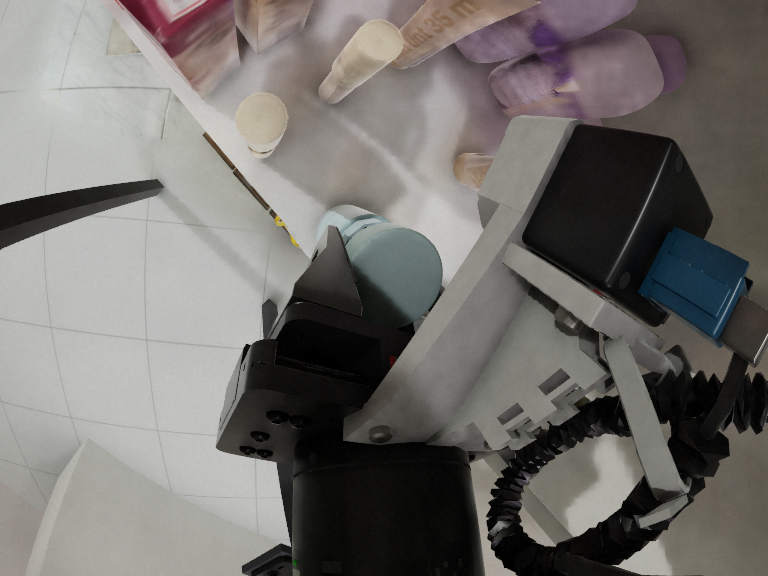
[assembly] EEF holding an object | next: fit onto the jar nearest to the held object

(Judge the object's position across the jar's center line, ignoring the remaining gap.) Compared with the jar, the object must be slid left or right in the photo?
Right
